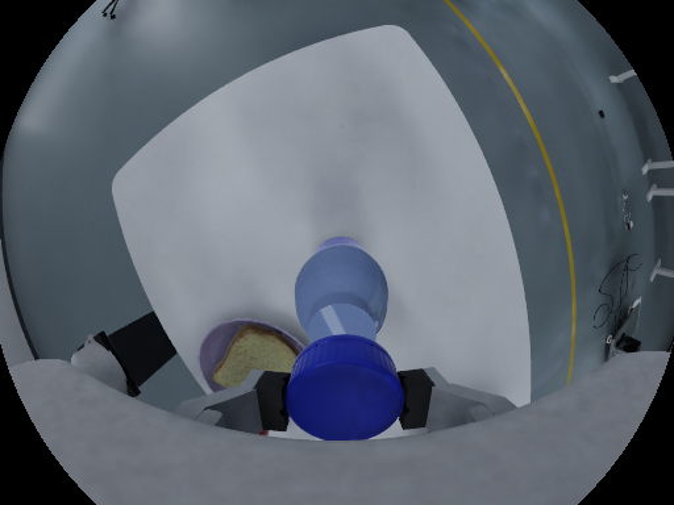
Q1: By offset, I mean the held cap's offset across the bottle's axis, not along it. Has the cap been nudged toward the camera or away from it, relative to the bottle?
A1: Away from it
